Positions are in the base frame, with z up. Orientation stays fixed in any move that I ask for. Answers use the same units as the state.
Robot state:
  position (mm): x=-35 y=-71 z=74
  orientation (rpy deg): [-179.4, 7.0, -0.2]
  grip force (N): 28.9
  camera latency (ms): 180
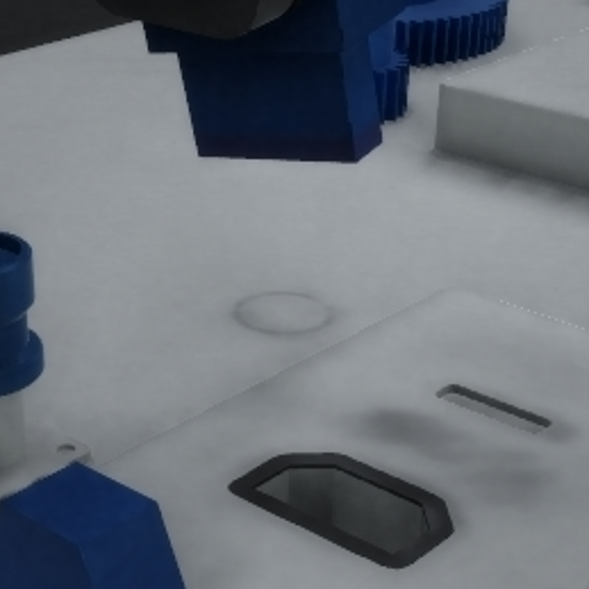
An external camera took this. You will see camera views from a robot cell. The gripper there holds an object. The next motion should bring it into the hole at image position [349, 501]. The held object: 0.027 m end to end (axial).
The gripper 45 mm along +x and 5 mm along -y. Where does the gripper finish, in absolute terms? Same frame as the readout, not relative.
x=10 y=-76 z=74
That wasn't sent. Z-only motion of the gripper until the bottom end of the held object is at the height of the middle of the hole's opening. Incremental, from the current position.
x=0 y=0 z=-35
